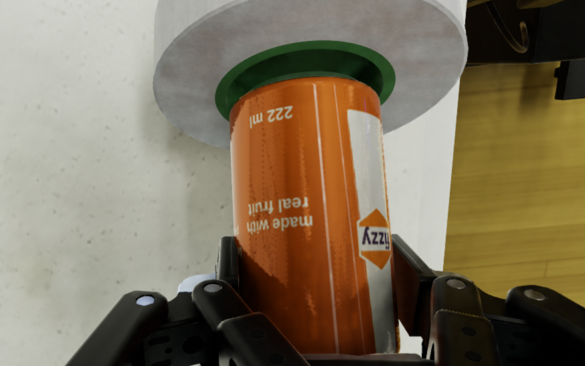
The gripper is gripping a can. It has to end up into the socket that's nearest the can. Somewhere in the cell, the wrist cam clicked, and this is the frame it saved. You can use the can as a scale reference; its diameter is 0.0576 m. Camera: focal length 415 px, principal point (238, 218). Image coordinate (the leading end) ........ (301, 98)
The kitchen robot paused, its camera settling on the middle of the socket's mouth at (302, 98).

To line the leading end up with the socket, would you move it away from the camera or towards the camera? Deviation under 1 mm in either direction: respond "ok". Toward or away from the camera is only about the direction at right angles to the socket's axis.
away
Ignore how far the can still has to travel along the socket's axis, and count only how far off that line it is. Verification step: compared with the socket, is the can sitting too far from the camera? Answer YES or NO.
NO
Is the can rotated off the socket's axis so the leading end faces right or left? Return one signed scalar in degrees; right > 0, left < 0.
+1
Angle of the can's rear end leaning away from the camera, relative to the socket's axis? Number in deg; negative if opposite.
+8
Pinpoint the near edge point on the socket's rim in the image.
(299, 50)
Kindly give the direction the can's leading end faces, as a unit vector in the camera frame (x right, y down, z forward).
[-0.04, -0.99, 0.11]
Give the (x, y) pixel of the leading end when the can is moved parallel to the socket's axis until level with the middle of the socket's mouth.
(301, 90)
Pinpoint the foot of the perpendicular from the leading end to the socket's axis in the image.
(303, 105)
